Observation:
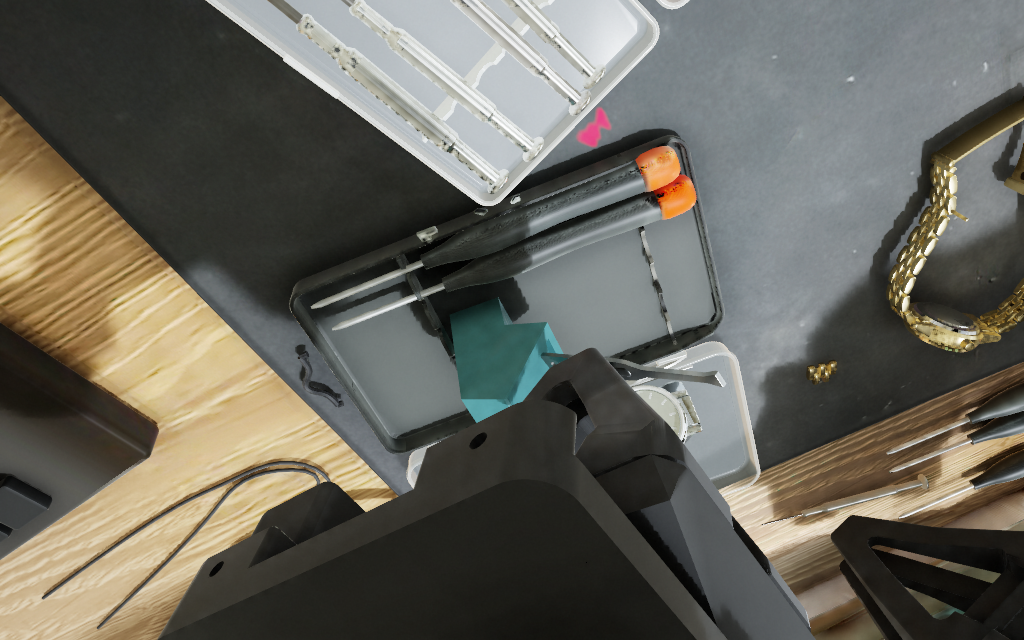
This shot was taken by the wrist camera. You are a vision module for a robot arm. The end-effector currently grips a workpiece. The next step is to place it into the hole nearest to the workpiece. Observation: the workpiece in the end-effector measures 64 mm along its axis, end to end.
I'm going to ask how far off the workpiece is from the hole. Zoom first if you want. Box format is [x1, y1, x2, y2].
[490, 300, 590, 400]
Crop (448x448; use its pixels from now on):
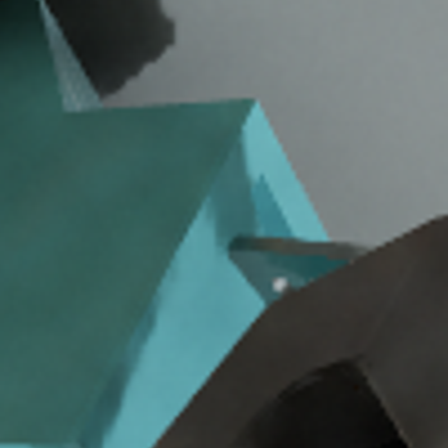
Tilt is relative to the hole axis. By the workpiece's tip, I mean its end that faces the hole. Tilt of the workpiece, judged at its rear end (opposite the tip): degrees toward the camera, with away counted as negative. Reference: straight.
24°
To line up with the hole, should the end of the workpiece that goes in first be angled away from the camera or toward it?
toward
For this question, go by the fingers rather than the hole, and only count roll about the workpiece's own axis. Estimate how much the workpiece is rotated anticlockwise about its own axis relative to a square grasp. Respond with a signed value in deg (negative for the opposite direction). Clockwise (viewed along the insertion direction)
0
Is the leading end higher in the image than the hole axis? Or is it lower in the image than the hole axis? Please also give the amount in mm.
2.8 mm lower
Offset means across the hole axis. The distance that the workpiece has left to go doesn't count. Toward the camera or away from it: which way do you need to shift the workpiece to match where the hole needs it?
Away
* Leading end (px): (254, 279)
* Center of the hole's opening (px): (278, 235)
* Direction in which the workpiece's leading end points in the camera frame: [-0.52, -0.01, 0.85]
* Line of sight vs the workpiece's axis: 34°
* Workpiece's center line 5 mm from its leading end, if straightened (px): (322, 277)
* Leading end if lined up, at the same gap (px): (296, 234)
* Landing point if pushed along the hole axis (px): (235, 280)
